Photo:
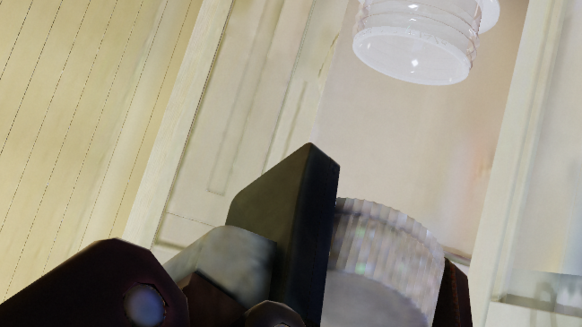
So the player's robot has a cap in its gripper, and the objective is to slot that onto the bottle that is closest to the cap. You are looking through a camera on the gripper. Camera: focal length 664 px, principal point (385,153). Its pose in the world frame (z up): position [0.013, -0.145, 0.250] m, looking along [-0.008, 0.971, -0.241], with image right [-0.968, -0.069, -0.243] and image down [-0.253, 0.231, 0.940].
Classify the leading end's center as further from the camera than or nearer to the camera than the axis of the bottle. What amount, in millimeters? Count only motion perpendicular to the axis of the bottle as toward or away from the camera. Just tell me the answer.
Nearer, 3.4 mm
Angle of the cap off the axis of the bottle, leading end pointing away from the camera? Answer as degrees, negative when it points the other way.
26
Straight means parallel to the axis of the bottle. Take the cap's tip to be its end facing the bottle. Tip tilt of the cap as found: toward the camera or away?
As found, the tip is tilted 26° away from the camera.
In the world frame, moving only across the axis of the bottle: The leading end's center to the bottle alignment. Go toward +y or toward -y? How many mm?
+y, 3.4 mm
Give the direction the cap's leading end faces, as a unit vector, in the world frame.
[-0.02, 0.44, -0.90]
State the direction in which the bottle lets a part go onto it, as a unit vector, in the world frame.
[0.00, 0.00, -1.00]
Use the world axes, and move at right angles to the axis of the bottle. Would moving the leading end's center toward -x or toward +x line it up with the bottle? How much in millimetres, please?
+x, 0.7 mm
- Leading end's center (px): (365,246)
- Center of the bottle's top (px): (409,61)
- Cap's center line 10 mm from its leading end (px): (352,292)
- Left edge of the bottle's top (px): (351,45)
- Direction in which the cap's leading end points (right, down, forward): [0.21, -0.73, 0.65]
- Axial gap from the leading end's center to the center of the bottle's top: 39.8 mm
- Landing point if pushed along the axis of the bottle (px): (415,55)
